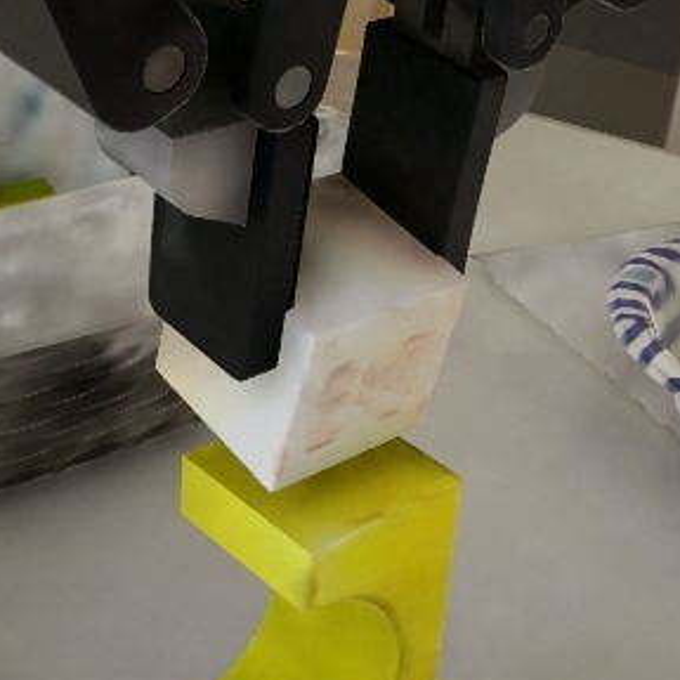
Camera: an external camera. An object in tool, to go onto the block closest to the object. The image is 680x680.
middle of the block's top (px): [323, 466]
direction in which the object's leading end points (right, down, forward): [-0.27, 0.79, 0.56]
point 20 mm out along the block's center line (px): [332, 347]
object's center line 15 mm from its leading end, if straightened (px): [294, 309]
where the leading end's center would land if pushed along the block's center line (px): [285, 442]
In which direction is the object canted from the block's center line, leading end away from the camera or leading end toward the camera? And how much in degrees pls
10° away
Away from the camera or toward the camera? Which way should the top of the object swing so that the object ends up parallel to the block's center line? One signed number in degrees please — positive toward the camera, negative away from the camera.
-10
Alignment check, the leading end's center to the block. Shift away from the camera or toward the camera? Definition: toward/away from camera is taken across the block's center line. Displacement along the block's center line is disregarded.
toward
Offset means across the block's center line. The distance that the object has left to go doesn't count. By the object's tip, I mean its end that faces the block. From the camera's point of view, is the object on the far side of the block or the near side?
The far side
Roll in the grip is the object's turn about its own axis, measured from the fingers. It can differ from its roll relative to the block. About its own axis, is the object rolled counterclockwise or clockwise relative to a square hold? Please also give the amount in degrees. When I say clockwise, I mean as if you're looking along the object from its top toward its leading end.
1° clockwise
